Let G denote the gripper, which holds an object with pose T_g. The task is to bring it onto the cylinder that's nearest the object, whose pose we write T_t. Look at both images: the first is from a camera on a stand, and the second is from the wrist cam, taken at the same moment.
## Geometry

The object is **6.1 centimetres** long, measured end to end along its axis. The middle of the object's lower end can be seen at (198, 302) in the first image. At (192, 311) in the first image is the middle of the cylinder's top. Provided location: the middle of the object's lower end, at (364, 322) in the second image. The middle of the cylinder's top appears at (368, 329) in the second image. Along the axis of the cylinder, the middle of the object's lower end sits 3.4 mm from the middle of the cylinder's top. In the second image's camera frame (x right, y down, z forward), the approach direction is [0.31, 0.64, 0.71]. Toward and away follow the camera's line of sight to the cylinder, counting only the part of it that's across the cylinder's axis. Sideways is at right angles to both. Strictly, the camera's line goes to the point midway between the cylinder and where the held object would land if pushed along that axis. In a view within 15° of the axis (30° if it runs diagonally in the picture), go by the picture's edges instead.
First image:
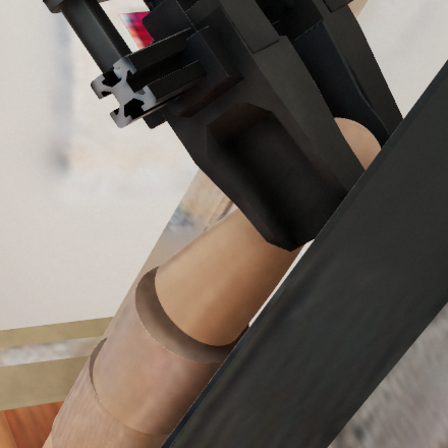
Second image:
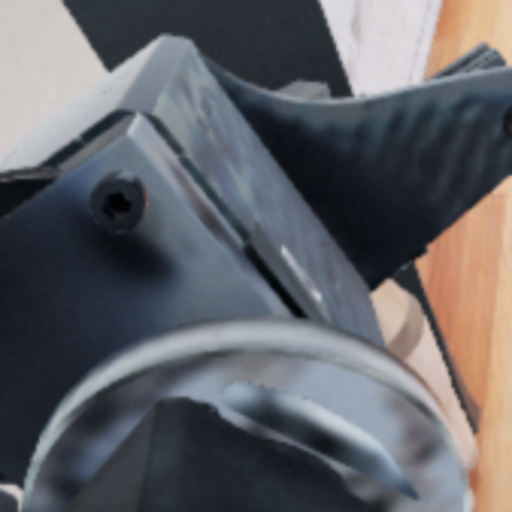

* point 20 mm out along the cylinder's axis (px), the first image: (226, 257)
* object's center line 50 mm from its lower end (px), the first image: (333, 168)
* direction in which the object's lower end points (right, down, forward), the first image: [-0.58, 0.61, 0.54]
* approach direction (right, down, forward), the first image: [-0.38, 0.67, 0.64]
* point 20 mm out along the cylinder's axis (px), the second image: (343, 279)
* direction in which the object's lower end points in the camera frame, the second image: [0.49, 0.66, 0.57]
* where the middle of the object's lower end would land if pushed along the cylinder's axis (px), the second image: (368, 330)
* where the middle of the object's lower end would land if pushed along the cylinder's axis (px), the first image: (192, 311)

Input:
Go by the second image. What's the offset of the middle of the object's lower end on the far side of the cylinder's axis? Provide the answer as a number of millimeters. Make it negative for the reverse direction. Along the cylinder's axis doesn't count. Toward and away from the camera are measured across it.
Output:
-0.2

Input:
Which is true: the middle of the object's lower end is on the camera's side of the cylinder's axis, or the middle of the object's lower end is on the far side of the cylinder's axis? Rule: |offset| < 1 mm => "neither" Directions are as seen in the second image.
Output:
neither

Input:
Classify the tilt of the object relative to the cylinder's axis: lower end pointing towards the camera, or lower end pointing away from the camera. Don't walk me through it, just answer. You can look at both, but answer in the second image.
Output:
towards

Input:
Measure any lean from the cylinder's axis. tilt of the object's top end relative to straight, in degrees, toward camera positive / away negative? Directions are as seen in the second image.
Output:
-10°

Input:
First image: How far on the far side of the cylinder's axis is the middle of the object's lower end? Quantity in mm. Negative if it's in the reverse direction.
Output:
+0.2
